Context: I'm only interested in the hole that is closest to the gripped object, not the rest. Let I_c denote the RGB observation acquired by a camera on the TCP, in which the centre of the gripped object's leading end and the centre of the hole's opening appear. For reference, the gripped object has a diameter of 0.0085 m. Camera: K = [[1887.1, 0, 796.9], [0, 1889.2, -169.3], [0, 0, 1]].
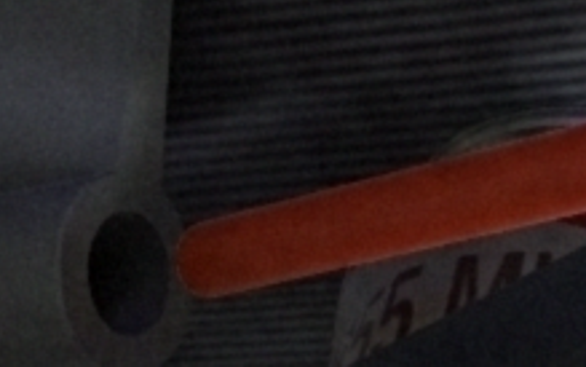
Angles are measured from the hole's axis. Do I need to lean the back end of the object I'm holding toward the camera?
No.
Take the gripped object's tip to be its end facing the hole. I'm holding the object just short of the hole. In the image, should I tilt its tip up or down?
Up
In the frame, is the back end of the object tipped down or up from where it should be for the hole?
up
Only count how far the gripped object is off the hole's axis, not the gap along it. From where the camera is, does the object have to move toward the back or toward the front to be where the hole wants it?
front
